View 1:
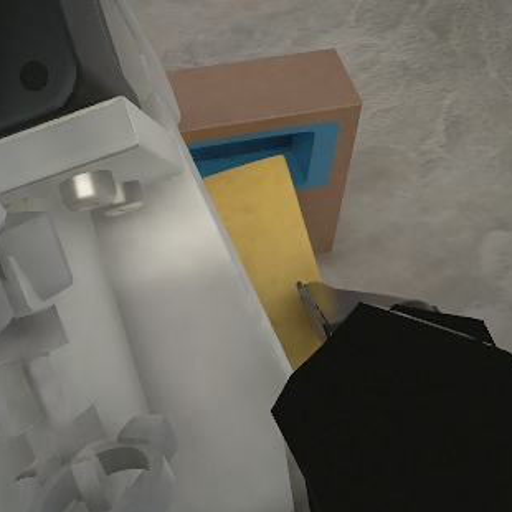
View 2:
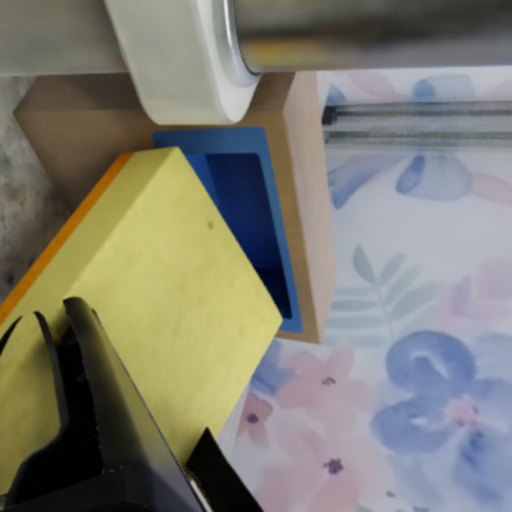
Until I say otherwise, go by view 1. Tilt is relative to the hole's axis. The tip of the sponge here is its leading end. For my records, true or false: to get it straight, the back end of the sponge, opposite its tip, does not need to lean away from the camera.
True

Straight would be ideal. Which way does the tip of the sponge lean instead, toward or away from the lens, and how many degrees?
Toward the lens, 13°

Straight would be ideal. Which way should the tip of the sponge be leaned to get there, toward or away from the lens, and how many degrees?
Away from the lens, 13°

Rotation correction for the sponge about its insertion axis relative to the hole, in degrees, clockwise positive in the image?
+14

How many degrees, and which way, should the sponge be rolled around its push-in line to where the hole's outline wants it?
14° clockwise.

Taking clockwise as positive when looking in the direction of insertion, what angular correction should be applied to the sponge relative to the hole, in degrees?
14°

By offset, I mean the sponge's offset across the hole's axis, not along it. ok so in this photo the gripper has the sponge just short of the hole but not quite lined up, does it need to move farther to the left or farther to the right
farther to the right

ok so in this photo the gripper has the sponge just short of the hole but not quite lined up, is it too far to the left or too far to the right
too far to the left

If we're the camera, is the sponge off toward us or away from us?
away from us

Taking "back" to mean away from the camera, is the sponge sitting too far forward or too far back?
too far back
